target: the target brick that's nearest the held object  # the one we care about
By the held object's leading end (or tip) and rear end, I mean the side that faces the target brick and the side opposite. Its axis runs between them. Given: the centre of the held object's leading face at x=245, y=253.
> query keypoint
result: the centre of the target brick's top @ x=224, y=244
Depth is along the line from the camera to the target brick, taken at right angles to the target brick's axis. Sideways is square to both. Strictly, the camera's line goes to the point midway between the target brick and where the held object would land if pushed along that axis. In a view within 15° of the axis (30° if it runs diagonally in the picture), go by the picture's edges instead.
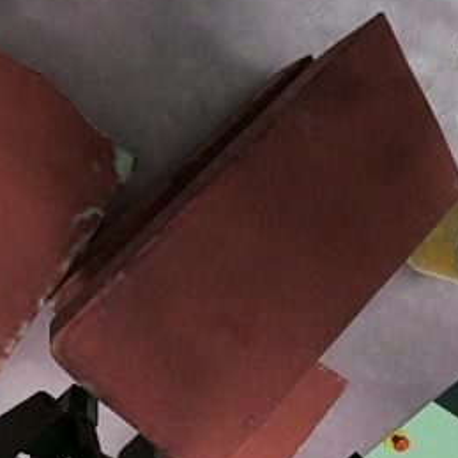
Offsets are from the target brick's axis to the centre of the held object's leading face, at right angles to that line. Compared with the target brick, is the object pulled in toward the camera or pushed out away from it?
Pushed out
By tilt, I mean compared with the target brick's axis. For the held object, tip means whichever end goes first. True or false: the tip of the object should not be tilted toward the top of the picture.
False
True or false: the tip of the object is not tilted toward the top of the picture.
True
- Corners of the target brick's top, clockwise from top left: x=36, y=298, x=313, y=48, x=387, y=198, x=152, y=401
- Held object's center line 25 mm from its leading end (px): x=266, y=253
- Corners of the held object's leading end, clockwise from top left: x=42, y=327, x=318, y=55, x=398, y=197, x=175, y=441
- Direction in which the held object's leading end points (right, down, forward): [-0.34, -0.17, 0.93]
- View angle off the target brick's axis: 23°
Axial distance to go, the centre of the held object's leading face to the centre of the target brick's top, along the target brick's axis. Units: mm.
Hard to tell from this far: probably 5 to 34 mm. A closer look would settle it.
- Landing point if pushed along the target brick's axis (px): x=231, y=246
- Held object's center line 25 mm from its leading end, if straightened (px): x=262, y=261
